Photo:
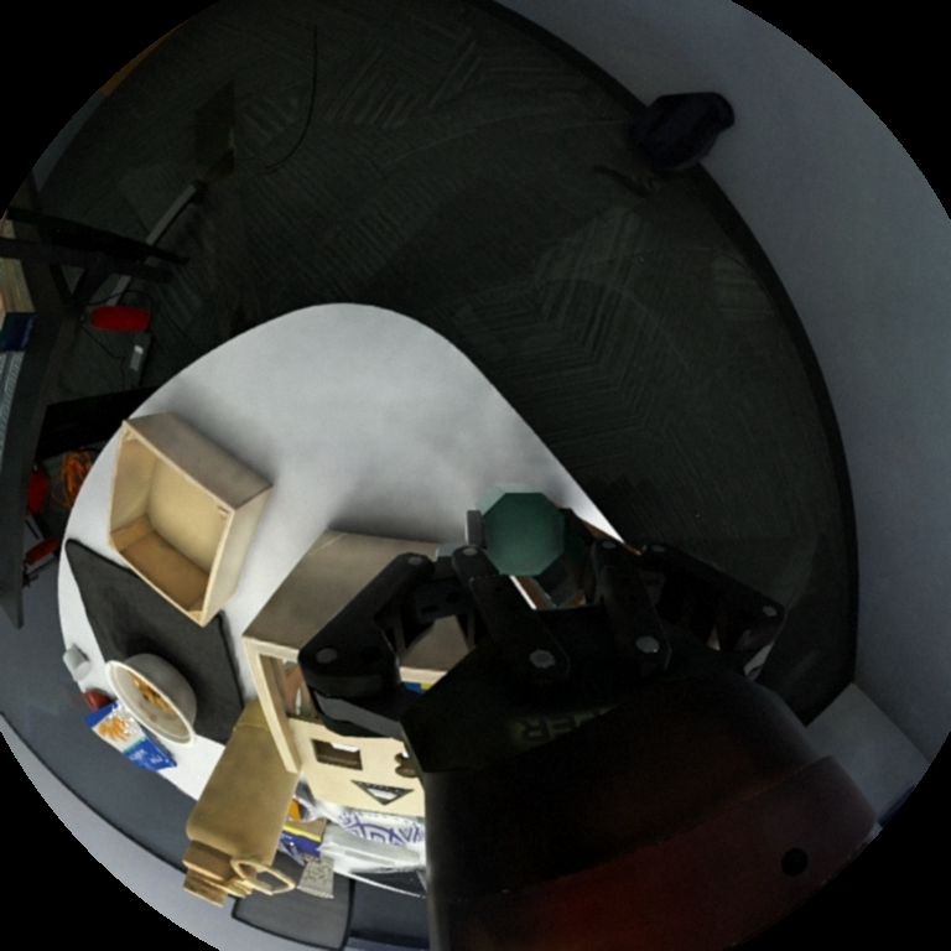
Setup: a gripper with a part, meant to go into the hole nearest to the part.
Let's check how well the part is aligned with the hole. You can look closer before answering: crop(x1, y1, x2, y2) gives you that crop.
crop(460, 400, 710, 650)
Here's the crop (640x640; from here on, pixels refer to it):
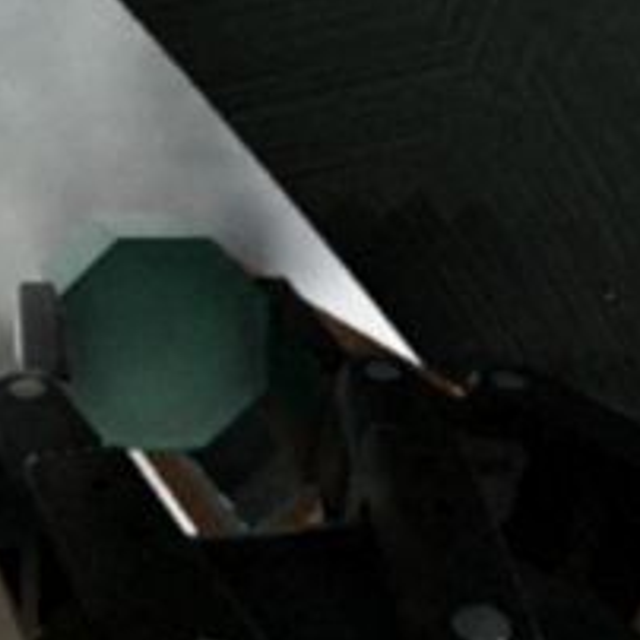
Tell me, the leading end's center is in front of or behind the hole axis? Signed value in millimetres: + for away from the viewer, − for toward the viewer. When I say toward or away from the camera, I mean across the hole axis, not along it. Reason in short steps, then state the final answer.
Leading end at (211, 385), hole at (282, 429)
Gap along the axis ≈ 25.0 mm
Pushed straight in, it lands at (276, 468)
Its miss has a component of 26.7 px toward the viewer
Scale that way ≈ 2.62 px/mm
Offset = 26.7 / 2.62 = 10.2 mm
So: -10.2
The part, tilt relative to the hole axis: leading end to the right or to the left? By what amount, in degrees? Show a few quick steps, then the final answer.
Leading end at (211, 385)
30 mm back along its center line: (105, 278)
If it were straight, that would be at (120, 272)
The difference has a component of 16.2 px to the left
At about 5.44 px/mm, that's 16.2 / 5.44 = 3.0 mm
Its rear end leans asin(3.0 / 30) = 6° that way, so its leading end points to the right
So: 6 degrees right
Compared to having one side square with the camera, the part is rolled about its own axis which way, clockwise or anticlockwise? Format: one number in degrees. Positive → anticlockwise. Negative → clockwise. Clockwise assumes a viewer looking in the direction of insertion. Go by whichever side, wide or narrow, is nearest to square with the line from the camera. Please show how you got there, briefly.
Across its leading end, its midline runs from (176, 418) to (245, 352)
Square to the camera, that would run from (176, 419) to (245, 352)
So it's rolled about 2° clockwise
So: -2
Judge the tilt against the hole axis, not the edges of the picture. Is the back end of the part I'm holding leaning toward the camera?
No.
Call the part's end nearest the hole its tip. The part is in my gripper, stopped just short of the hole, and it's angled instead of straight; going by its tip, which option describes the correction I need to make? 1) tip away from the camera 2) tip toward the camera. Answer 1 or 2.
1
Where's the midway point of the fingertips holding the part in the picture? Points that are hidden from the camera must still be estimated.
(149, 325)
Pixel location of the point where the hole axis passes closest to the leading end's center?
(220, 348)
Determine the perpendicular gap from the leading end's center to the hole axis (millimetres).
11.8
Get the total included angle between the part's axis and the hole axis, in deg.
9
